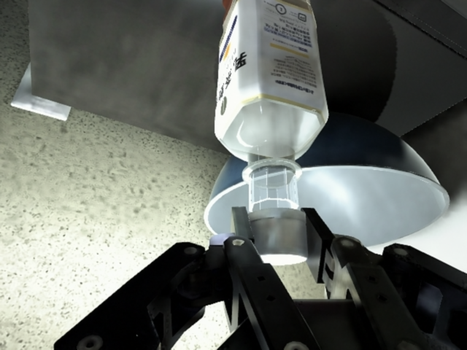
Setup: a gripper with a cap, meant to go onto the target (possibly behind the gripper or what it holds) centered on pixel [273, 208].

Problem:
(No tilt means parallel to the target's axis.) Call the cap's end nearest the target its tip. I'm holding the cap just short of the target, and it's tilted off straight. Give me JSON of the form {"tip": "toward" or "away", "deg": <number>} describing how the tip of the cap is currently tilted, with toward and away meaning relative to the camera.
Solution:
{"tip": "toward", "deg": 4}

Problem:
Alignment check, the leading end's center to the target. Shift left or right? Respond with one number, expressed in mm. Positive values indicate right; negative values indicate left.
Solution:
0

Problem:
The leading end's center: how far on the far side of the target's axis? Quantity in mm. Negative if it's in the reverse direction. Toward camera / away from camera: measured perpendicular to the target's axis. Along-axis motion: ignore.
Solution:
-2

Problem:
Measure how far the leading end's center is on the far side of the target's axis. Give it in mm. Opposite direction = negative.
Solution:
-2

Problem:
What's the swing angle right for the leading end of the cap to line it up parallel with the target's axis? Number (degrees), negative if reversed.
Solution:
1
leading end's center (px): [274, 217]
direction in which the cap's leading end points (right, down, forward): [0.00, -0.90, 0.43]
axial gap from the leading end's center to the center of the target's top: 6 mm
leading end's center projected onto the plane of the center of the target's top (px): [273, 207]
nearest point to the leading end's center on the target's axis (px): [273, 218]
